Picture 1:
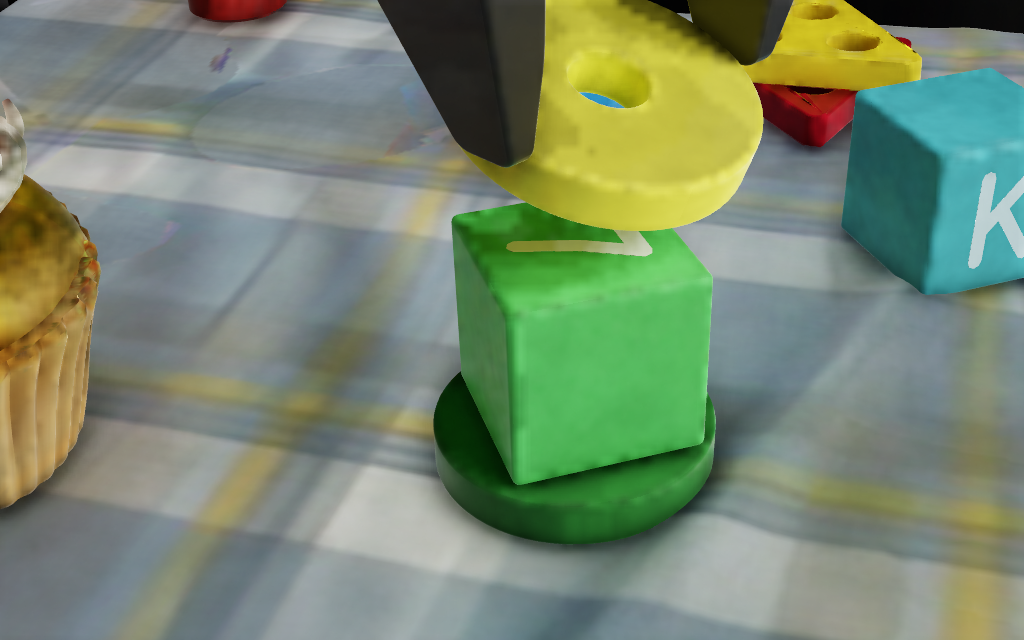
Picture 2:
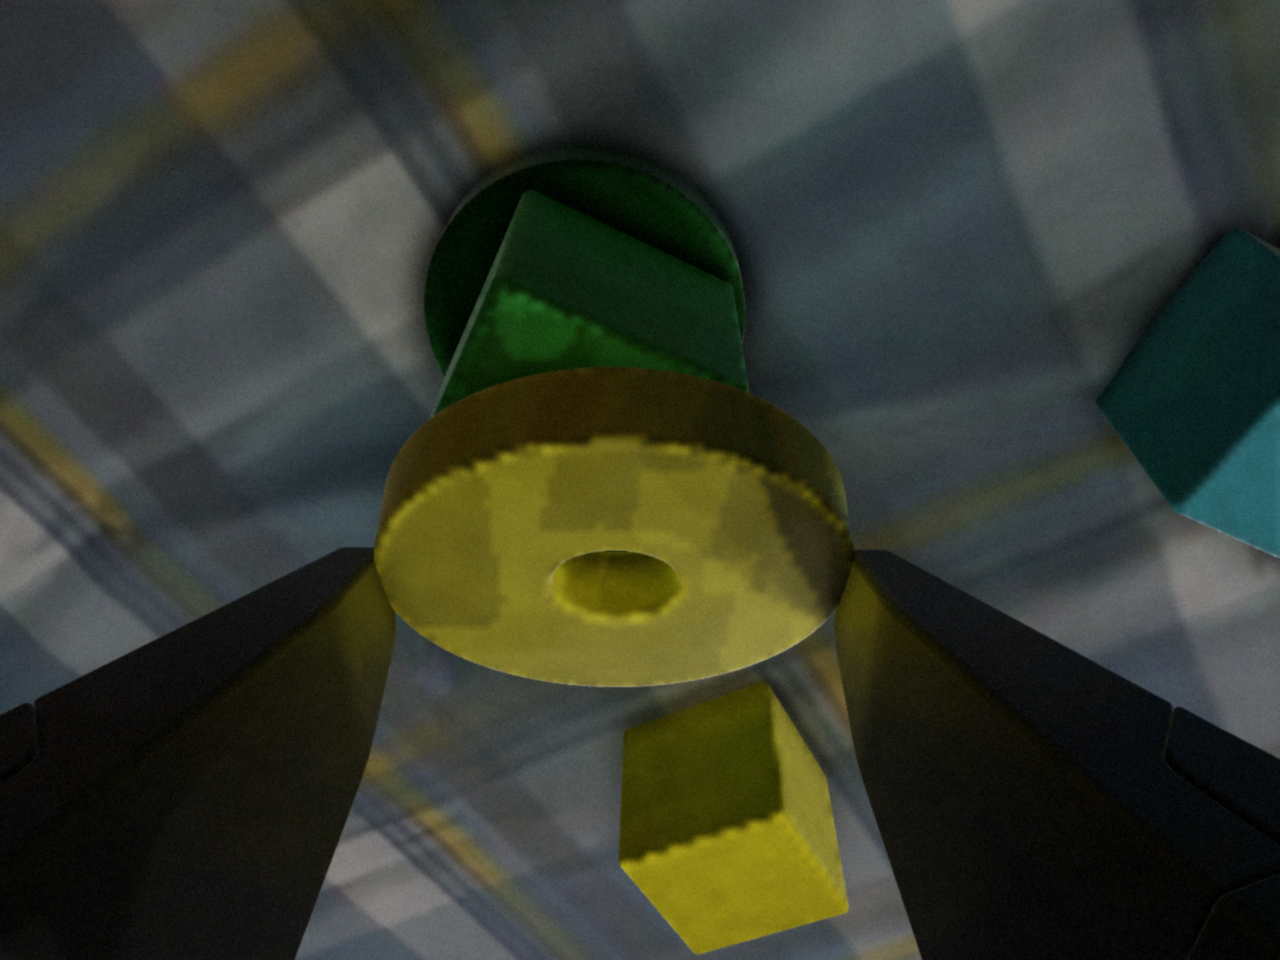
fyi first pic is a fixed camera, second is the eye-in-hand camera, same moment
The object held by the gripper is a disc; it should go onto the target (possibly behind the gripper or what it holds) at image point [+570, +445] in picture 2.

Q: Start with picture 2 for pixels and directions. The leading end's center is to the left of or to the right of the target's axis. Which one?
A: Right
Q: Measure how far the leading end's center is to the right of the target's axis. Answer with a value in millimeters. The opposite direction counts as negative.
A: 5.4
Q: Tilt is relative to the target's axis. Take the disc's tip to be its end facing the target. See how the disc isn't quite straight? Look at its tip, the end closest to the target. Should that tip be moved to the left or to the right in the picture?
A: Right
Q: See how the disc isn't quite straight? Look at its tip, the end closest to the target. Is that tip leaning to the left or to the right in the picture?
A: Left
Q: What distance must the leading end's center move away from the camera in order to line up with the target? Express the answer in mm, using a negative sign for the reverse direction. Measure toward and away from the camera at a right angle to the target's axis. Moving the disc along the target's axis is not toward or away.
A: 2.4
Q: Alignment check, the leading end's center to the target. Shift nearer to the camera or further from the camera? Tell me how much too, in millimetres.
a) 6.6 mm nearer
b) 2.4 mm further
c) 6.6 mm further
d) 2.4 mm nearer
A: b
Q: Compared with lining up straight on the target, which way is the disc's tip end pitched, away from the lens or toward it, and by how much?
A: Toward the lens, 20°
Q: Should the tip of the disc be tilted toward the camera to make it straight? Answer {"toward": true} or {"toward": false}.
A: {"toward": false}
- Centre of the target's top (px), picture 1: (576, 242)
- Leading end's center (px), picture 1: (594, 121)
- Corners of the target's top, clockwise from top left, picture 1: (447, 212), (636, 179), (717, 274), (506, 316)
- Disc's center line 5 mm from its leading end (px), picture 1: (604, 94)
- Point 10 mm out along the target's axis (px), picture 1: (576, 179)
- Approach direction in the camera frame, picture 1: [0.03, 0.84, 0.55]
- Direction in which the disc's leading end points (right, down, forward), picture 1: [-0.22, 0.66, 0.72]
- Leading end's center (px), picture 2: (615, 517)
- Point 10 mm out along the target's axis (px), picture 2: (563, 496)
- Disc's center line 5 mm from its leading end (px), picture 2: (615, 561)
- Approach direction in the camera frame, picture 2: [0.02, -0.55, 0.83]
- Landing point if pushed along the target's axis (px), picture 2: (620, 431)
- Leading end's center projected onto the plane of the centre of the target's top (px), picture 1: (594, 223)
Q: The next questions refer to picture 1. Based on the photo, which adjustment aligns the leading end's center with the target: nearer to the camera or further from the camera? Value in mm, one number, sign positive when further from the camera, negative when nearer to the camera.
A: -5.3
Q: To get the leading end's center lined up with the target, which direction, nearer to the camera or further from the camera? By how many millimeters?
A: 5.3 mm nearer
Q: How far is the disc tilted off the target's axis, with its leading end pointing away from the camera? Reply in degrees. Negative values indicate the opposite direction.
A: 14
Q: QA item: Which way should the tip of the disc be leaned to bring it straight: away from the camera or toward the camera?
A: The tip should be leaned 14° toward the camera.
